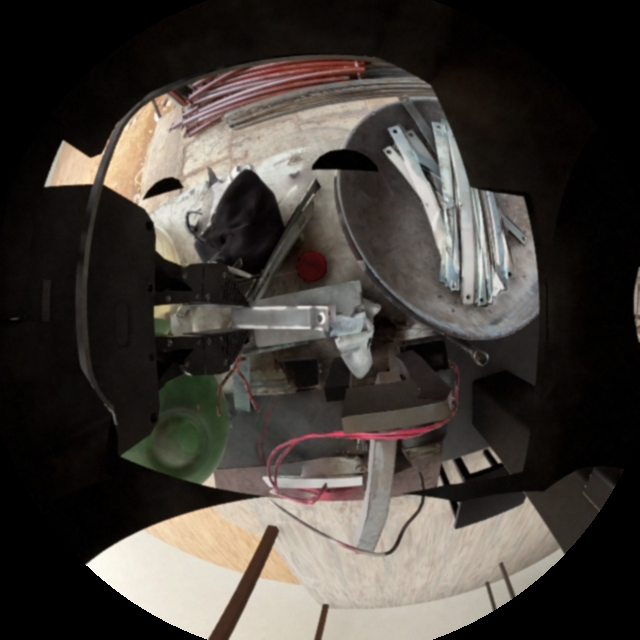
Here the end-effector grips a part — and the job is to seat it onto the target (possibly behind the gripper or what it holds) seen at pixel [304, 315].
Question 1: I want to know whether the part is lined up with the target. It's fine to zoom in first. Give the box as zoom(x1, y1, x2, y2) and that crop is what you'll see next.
zoom(170, 150, 430, 410)
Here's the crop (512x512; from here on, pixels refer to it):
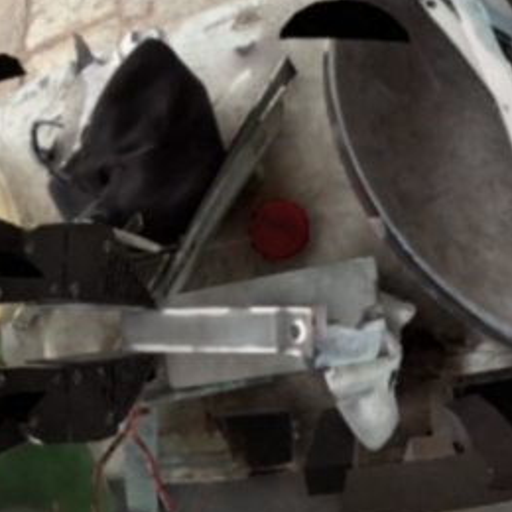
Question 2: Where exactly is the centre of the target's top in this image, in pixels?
[265, 326]
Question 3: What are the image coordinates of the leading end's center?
[238, 321]
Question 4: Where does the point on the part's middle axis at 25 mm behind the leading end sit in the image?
[230, 325]
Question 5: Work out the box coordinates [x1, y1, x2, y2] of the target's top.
[154, 255, 391, 389]
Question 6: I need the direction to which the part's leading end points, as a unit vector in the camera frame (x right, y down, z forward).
[0.03, -0.09, 1.00]
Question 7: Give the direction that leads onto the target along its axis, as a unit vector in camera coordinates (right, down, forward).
[0.17, -0.08, 0.98]
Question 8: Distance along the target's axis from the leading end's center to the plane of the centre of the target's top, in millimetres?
Unclear from nearly end-on: probably 3 to 29 mm. A look from the side would settle it.
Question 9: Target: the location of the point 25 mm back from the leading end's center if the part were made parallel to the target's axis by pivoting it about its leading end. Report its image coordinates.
[223, 324]
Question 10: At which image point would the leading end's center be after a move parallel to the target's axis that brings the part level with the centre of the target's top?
[242, 321]
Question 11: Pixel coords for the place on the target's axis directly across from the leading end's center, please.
[261, 327]
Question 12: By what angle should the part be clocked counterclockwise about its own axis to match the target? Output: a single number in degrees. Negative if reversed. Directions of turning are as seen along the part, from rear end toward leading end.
9
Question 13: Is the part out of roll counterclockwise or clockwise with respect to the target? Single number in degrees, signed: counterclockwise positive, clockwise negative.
-9
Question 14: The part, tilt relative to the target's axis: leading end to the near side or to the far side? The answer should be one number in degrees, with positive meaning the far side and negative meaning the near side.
8
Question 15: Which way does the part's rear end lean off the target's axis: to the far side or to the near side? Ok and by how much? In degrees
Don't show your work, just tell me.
8° to the near side
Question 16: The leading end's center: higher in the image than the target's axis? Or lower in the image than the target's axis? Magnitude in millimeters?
6 mm higher
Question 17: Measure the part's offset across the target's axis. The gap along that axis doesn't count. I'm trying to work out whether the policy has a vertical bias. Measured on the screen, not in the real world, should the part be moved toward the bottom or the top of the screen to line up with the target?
Bottom
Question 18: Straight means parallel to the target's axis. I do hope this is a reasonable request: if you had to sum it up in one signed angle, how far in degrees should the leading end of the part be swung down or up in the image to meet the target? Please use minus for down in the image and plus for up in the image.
-2°
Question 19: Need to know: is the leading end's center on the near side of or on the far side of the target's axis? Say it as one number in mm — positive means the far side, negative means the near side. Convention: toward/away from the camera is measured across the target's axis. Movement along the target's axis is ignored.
12
